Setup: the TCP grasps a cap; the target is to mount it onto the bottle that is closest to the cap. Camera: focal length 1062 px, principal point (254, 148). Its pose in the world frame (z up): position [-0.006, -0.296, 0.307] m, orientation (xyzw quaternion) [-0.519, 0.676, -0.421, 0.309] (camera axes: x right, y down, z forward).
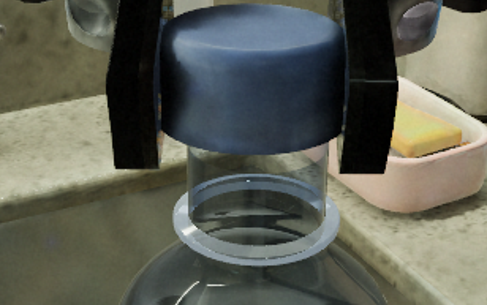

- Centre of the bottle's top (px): (256, 209)
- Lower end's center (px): (251, 118)
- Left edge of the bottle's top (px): (172, 207)
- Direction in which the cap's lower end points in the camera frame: [-0.02, 0.92, 0.39]
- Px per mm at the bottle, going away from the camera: 2.8
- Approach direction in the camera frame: [-0.02, 0.89, 0.45]
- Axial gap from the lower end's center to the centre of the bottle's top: 19.3 mm
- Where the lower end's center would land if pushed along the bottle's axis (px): (249, 218)

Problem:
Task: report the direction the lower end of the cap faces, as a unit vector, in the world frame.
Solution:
[-0.07, 0.02, -1.00]

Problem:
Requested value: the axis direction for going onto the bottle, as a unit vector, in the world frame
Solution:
[0.00, 0.00, -1.00]

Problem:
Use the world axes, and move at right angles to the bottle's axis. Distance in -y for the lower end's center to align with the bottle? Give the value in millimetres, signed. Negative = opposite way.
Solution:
2.0

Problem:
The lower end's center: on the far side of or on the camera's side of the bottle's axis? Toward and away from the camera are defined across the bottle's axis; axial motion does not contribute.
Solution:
Camera's side

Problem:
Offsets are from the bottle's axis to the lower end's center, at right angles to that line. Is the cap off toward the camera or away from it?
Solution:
toward

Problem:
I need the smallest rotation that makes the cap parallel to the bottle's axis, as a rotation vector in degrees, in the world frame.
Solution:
[-1, -4, 0]

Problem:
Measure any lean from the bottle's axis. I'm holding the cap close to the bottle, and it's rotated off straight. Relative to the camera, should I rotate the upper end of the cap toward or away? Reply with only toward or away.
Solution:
toward

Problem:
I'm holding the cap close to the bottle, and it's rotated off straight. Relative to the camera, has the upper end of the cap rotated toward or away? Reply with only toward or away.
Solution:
away
